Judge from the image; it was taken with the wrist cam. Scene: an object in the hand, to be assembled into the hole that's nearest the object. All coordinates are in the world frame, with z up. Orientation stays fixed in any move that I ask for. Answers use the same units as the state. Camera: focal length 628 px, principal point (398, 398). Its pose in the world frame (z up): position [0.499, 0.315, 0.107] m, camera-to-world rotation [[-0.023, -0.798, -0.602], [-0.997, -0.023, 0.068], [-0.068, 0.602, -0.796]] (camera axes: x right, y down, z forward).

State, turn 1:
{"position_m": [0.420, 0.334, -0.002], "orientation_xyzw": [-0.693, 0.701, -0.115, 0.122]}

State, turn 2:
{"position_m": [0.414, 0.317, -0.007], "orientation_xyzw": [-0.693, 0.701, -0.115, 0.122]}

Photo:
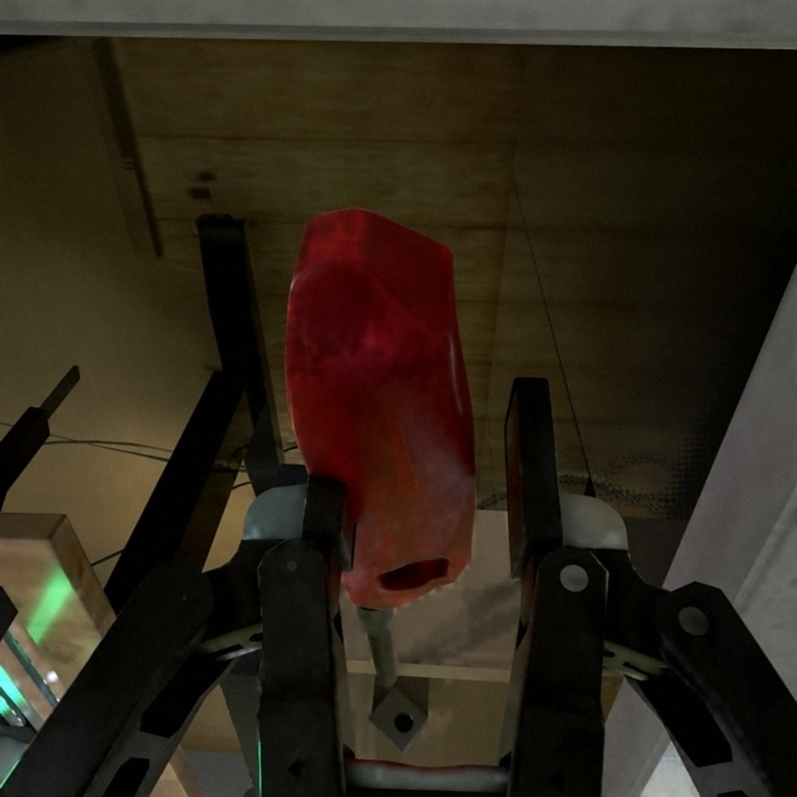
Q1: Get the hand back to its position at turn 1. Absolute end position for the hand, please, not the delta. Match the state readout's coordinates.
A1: [0.420, 0.334, -0.002]

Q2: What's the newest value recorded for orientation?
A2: [-0.693, 0.701, -0.115, 0.122]

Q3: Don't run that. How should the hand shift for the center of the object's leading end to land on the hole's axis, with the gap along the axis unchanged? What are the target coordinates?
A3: [0.414, 0.312, -0.008]

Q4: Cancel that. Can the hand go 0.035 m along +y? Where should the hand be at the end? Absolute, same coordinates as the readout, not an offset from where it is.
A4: [0.414, 0.352, -0.007]
